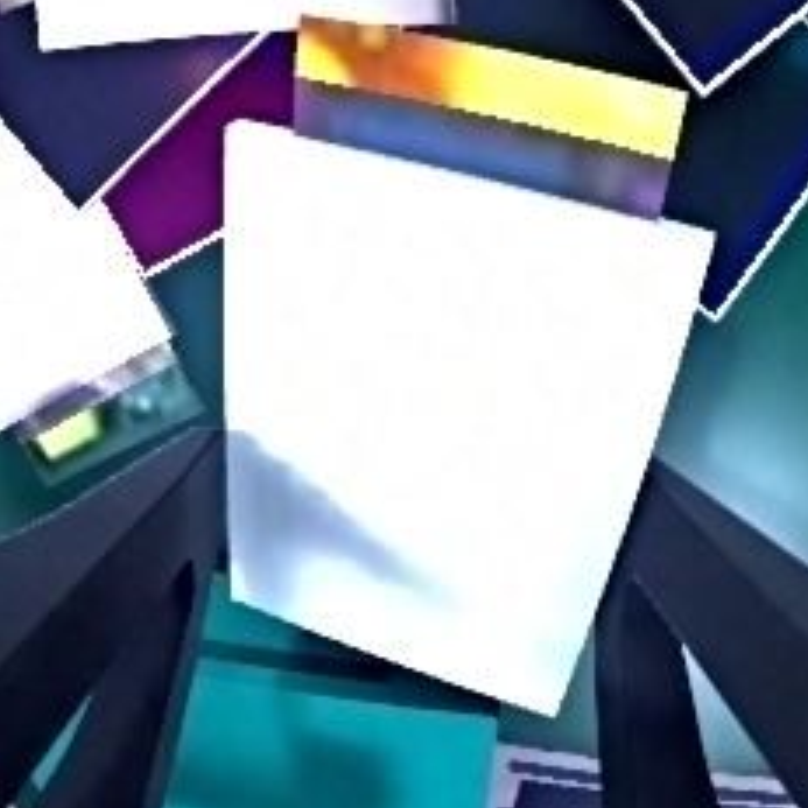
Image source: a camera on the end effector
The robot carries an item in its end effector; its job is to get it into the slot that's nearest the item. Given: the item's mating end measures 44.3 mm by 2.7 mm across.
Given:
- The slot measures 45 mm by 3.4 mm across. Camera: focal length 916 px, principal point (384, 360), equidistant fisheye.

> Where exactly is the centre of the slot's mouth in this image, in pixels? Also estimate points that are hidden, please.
(236, 652)
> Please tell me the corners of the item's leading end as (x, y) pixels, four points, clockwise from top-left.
(244, 586), (555, 701), (550, 717), (234, 599)
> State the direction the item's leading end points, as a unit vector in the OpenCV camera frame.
[-0.09, 0.83, 0.55]
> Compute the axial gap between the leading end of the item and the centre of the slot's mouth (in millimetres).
11 mm
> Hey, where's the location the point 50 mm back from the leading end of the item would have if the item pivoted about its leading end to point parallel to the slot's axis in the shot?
(378, 304)
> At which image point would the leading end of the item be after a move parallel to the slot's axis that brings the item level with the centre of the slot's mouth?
(392, 700)
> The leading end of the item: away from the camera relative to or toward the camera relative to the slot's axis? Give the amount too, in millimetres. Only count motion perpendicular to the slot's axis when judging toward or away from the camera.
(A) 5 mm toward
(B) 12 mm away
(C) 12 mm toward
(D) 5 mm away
C
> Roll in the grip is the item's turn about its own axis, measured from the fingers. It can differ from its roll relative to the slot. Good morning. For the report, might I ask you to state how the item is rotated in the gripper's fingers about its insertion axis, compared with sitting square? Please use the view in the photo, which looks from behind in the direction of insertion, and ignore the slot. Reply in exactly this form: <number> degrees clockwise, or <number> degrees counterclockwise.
18.8 degrees clockwise
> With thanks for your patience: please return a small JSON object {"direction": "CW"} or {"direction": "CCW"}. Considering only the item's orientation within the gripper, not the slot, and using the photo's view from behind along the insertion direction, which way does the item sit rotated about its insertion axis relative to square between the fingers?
{"direction": "CW"}
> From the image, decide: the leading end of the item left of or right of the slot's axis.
Right
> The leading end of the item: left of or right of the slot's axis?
Right
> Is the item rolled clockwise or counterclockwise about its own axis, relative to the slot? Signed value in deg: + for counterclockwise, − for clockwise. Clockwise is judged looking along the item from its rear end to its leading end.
-12.4
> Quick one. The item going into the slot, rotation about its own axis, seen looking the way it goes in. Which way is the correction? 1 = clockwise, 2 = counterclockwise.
2
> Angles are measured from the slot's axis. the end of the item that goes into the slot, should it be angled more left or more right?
right
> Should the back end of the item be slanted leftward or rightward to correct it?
It should be slanted leftward.
